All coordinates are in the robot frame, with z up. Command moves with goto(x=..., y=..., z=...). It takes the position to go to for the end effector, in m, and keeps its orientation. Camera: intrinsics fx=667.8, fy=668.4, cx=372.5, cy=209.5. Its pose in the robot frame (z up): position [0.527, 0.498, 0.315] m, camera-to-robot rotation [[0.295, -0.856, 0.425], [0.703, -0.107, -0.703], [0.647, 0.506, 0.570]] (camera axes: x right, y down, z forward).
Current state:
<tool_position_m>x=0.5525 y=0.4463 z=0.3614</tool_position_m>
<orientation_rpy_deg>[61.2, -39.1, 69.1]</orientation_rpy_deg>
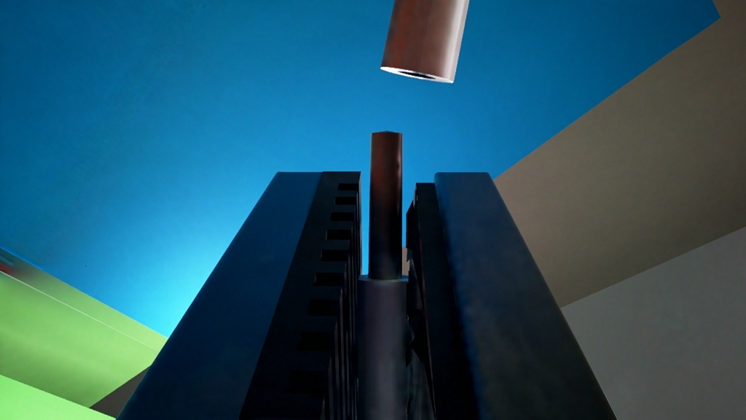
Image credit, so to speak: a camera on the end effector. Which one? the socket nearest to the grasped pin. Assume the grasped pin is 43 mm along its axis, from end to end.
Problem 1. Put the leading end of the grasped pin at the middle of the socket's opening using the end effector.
goto(x=0.5523, y=0.4552, z=0.3556)
